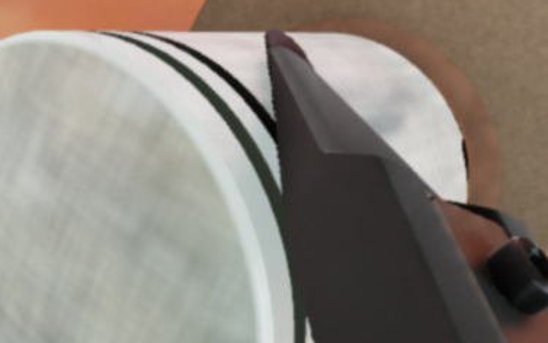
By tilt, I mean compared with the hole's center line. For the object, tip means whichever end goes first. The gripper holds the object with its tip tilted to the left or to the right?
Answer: The tip is tilted to the right.

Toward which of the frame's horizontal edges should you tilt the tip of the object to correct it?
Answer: Toward the bottom edge

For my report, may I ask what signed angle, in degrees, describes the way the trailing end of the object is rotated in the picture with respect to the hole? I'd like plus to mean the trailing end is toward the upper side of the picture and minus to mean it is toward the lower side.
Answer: -7.2°
